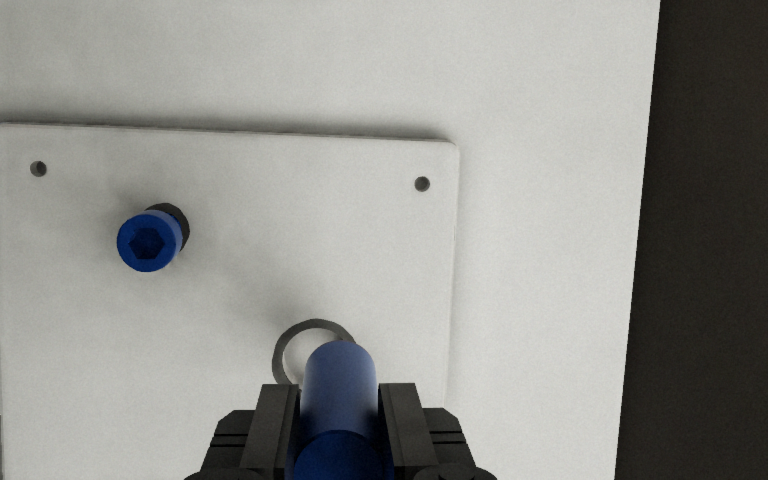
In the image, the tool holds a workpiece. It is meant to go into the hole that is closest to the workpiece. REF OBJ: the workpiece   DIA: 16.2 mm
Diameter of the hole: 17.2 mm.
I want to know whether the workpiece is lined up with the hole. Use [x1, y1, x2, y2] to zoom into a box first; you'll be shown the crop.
[240, 250, 470, 480]
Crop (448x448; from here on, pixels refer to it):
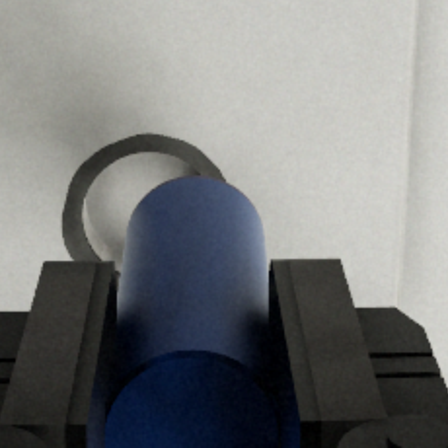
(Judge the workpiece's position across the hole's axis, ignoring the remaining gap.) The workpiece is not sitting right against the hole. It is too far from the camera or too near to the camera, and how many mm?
Too near to the camera, by 2.7 mm.
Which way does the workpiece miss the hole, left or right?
right
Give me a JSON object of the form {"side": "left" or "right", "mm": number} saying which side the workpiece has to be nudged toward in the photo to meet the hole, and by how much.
{"side": "left", "mm": 5.6}
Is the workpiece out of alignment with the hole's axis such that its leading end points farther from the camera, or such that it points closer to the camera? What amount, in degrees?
1.8° closer
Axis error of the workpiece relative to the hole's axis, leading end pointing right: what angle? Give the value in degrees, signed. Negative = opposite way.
0.4
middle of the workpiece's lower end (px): (195,240)
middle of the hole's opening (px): (149,217)
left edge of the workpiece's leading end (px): (125,237)
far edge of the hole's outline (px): (147,282)
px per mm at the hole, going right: 7.9
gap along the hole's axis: 0.0162 m
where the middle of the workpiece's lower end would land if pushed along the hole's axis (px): (195,198)
